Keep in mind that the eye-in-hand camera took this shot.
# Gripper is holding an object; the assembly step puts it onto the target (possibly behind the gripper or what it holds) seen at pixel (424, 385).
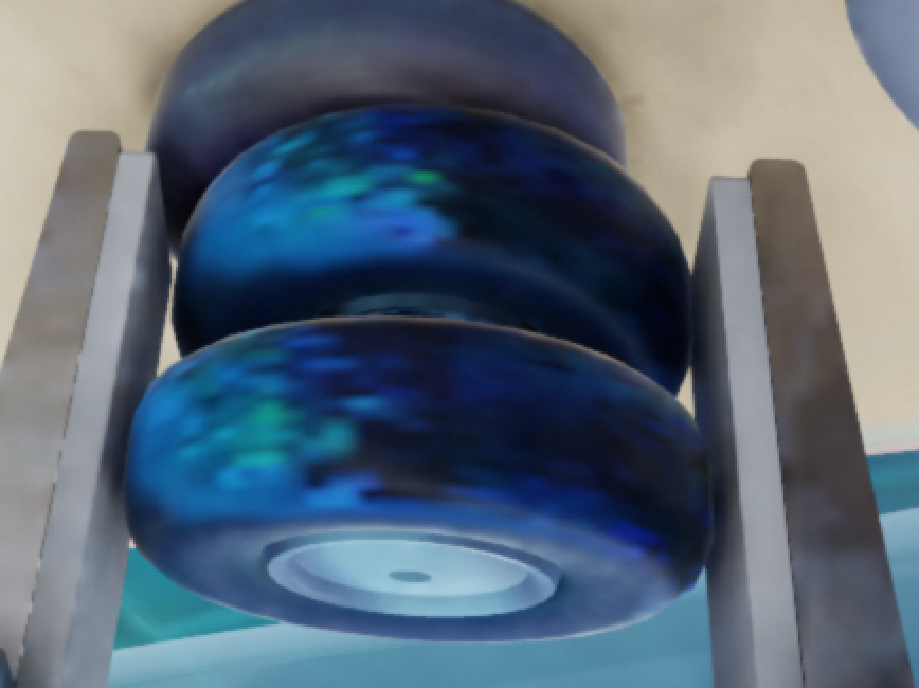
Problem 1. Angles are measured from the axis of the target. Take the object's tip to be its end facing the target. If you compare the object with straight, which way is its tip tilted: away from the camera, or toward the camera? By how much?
Toward the camera, 13.6 degrees

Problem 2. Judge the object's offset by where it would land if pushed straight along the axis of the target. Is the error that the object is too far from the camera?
No

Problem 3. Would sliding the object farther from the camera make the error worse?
No

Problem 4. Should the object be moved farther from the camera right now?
Yes
